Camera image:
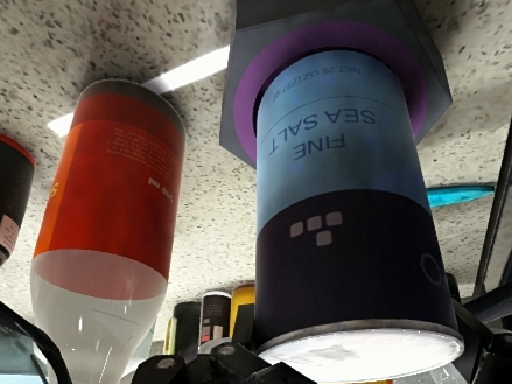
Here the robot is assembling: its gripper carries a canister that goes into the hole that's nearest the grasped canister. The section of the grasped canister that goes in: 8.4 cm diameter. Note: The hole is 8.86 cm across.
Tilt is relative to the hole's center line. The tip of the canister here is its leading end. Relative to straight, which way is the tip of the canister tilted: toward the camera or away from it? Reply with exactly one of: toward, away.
away
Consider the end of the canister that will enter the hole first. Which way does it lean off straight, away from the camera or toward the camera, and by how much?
Away from the camera, 2°
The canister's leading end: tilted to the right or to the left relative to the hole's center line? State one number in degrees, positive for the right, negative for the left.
-2
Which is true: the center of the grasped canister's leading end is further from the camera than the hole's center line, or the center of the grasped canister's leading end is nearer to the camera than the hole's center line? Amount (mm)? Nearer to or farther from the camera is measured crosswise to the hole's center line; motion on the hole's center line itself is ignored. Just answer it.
2 mm nearer
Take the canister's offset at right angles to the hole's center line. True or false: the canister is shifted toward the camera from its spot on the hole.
True
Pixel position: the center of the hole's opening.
[329, 125]
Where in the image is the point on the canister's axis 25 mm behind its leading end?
[334, 160]
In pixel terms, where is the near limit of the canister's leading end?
[325, 51]
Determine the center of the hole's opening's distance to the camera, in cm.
23.0 cm
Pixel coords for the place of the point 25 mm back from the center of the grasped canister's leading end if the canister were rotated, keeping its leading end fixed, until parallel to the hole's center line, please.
[333, 161]
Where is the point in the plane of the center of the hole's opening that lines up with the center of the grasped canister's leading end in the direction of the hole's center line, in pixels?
[330, 122]
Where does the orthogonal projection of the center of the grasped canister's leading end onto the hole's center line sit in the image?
[329, 130]
